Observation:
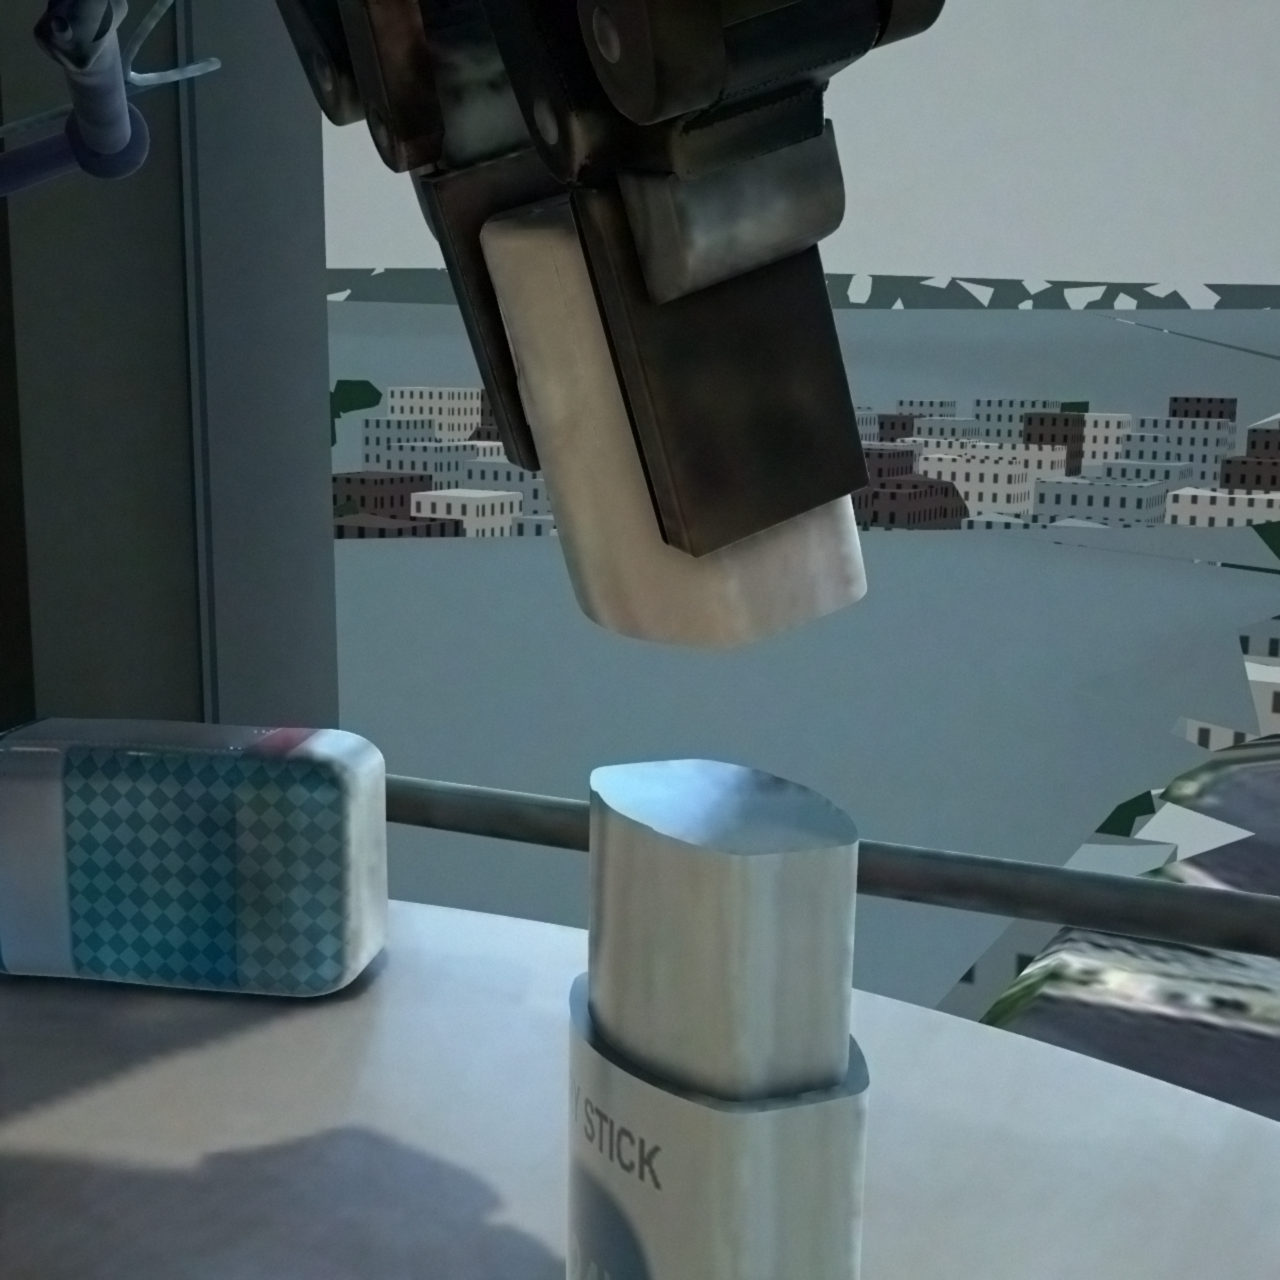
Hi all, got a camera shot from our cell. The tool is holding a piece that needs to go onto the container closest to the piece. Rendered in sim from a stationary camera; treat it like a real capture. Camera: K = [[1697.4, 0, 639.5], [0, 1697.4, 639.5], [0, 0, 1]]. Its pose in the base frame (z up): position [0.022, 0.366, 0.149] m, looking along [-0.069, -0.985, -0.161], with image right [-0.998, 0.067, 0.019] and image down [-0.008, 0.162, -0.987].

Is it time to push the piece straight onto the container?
No. Swing the piece's top 14 degrees to the right and 13 degrees away from the viewer, pivoting on its leading end. Move the piece 1.1 mm to the right and 9.5 mm toward the viewer. Then guide it straight on.
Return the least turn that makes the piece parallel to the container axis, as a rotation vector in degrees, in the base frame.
[11, -15, 0]
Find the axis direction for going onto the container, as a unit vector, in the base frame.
[0.00, 0.00, -1.00]
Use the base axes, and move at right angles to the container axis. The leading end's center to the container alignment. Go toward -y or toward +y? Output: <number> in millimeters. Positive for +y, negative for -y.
9.5
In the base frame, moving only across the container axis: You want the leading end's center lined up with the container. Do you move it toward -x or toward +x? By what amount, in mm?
0.0 mm
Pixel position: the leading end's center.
(713, 582)
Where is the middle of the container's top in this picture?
(716, 799)
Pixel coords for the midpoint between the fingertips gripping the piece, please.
(674, 489)
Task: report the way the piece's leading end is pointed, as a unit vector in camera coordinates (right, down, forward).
[0.23, 0.91, 0.36]
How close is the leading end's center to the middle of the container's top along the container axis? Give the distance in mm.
23.7 mm
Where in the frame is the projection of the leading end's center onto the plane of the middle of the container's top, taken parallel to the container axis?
(708, 778)
